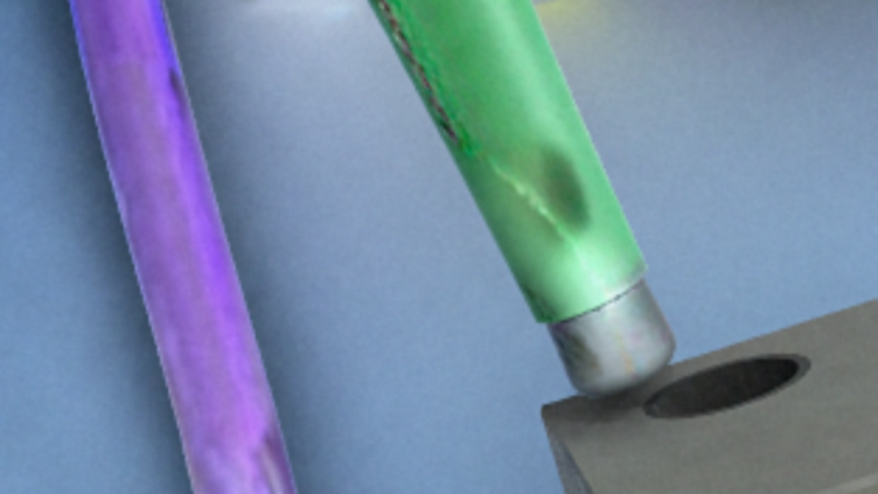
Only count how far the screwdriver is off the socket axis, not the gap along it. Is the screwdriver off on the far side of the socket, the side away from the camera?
Yes
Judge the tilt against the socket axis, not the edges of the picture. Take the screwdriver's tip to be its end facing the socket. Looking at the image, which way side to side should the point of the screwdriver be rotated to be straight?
Left
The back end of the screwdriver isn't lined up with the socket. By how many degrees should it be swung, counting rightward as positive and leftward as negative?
+9°
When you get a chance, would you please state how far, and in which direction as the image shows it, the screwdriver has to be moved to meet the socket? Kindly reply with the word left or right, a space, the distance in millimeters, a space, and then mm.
right 7.5 mm
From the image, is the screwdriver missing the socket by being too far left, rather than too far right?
Yes
